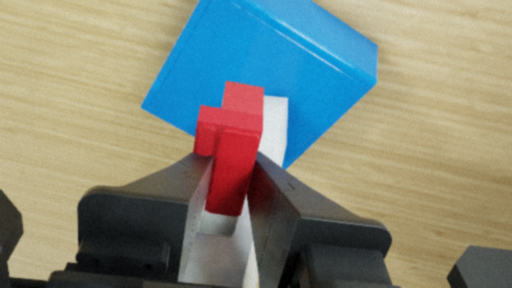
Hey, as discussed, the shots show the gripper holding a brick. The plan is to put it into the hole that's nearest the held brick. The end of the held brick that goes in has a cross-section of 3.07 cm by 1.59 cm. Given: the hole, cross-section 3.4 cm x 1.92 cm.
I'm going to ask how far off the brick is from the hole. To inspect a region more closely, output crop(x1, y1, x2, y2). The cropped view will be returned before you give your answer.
crop(100, 30, 350, 280)
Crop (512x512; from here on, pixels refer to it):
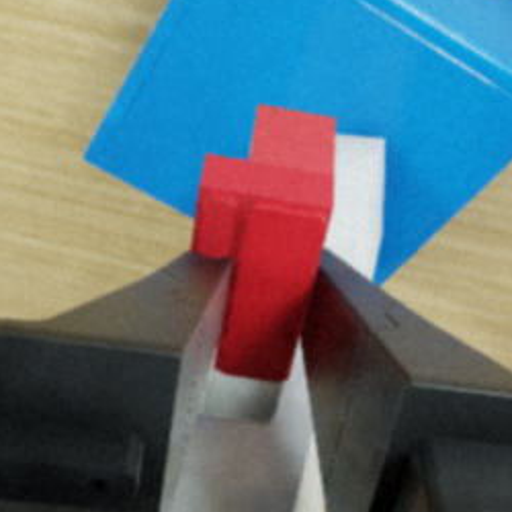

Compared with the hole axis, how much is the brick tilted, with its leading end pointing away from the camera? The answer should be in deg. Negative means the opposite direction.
+1.7

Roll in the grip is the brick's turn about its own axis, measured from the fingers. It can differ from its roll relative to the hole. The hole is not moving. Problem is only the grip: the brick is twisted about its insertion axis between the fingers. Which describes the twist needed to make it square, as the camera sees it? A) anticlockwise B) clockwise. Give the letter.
A

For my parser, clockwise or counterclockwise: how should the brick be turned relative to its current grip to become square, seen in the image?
counterclockwise

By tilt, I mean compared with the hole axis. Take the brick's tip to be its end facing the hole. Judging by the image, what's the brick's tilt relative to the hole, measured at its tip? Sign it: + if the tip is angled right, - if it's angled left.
-11.9°

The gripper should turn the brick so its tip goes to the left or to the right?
So the tip goes to the right.

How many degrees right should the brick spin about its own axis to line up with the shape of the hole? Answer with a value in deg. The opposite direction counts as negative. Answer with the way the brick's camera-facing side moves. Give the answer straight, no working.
-9.2

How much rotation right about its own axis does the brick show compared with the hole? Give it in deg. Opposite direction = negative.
+9.2

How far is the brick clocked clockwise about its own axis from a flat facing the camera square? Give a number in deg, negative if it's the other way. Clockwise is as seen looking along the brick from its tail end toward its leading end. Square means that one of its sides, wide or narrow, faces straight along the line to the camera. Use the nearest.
-4.2
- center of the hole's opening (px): [247, 359]
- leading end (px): [256, 328]
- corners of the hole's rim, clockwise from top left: [226, 302], [304, 311], [271, 424], [185, 412]
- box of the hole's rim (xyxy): [185, 302, 304, 424]
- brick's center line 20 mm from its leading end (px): [270, 263]
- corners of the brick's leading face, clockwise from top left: [227, 275], [295, 286], [287, 388], [211, 377]
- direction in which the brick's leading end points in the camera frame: [-0.19, 0.74, 0.64]
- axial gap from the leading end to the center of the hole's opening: 11 mm
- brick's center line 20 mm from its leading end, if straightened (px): [249, 261]
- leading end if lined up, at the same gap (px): [244, 327]
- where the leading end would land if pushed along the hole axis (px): [258, 360]
